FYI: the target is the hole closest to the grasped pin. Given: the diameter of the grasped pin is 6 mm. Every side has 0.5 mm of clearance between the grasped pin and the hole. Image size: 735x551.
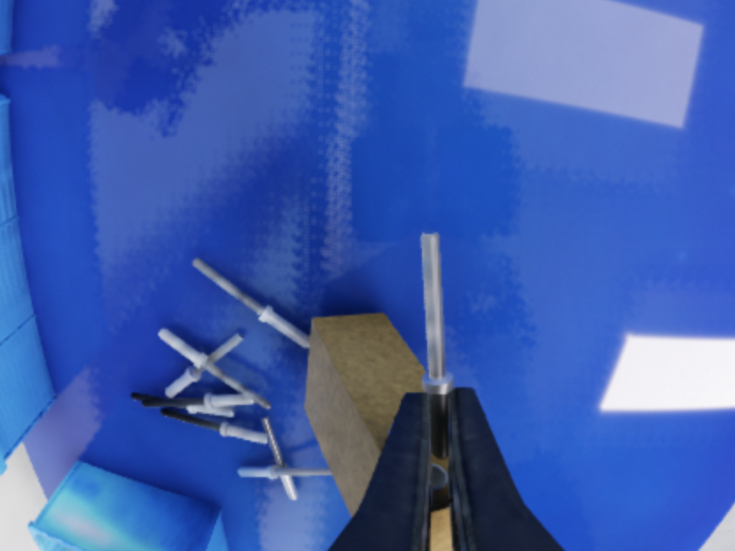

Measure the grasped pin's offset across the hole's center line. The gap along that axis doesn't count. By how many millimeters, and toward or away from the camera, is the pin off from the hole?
3 mm toward the camera.
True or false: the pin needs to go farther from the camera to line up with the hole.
True
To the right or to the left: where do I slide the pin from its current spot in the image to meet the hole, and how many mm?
To the left, 1 mm
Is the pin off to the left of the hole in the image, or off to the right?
It's off to the right.
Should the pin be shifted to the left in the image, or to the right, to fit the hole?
It should be shifted to the left.
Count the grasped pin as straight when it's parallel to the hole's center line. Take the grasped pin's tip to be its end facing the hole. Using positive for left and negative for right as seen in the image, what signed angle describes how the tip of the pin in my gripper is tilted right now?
-14°
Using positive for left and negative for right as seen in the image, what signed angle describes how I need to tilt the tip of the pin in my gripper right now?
14°
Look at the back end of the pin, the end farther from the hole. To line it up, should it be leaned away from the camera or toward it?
Toward it
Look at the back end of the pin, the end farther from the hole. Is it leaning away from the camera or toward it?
Away
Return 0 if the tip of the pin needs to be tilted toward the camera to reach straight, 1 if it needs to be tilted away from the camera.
1
